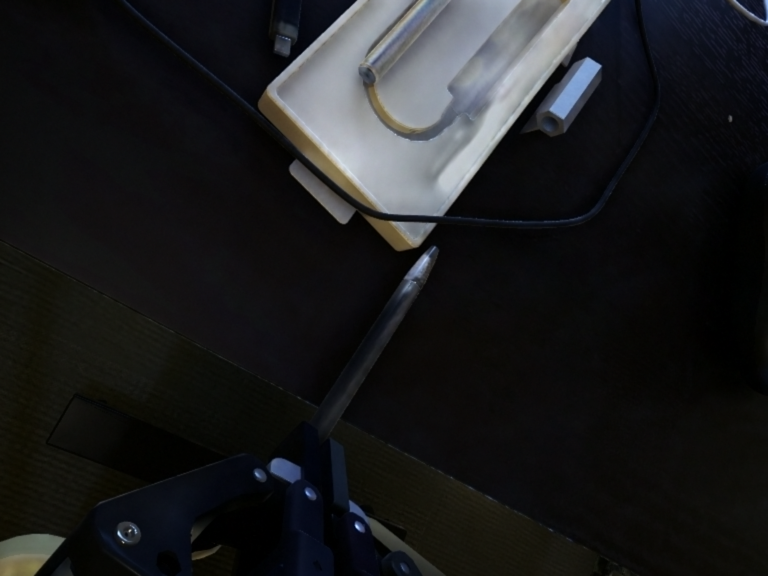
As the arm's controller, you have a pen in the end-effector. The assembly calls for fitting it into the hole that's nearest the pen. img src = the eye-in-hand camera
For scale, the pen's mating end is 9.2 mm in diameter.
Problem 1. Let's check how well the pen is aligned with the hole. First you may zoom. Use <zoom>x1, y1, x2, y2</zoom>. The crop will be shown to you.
<zoom>320, 70, 580, 330</zoom>
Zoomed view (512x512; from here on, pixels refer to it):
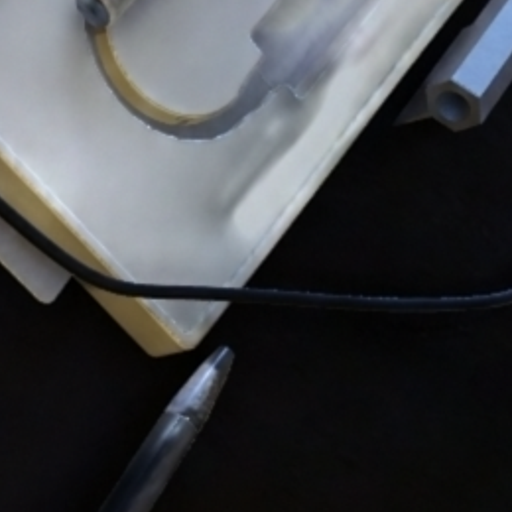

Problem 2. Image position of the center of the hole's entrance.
[453, 106]

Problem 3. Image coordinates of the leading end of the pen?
[226, 351]

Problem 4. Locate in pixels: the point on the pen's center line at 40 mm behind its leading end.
[138, 488]

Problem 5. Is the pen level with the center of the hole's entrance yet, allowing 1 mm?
No

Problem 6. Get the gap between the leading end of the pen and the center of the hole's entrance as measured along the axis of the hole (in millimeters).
95.4 mm

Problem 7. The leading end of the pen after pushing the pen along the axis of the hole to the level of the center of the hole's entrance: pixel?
[422, 87]

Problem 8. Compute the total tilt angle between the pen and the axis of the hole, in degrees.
4°
